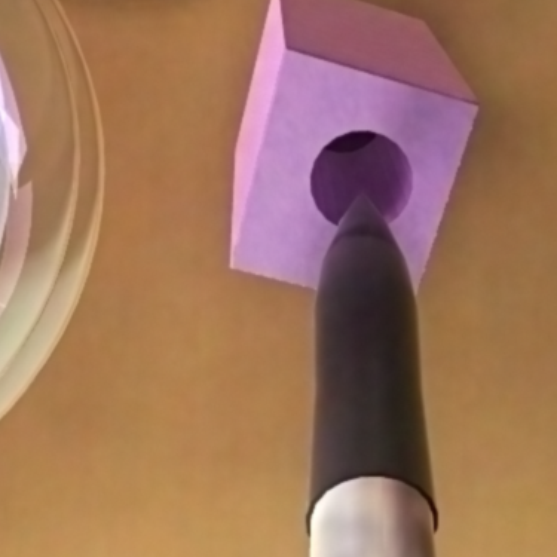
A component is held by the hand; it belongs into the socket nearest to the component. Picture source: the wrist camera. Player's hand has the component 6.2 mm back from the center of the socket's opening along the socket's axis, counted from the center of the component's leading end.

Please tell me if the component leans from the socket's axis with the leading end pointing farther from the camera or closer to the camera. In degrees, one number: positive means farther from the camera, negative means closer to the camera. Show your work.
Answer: Leading end at (362, 201)
50 mm back along its center line: (373, 517)
If it were straight, that would be at (418, 424)
The difference has a component of 84.0 px farther from the camera
At about 11.82 px/mm, that's 84.0 / 11.82 = 7.1 mm
Its back end leans asin(7.1 / 50) = 8° that way, so its leading end points closer to the camera
=> -8
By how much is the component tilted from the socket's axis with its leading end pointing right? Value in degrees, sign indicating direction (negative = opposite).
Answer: +6
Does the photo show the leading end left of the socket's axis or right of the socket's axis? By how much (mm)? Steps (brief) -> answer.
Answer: Leading end at (362, 201), socket at (361, 182)
Gap along the axis ≈ 6.2 mm
Pushed straight in, it lands at (357, 183)
Its miss has a component of 4.2 px left
Scale that way ≈ 8.99 px/mm
Offset = 4.2 / 8.99 = 0.5 mm
=> 0.5 mm left
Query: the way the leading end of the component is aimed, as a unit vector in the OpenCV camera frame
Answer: [-0.05, -0.64, 0.76]
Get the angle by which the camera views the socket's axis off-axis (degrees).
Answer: 18
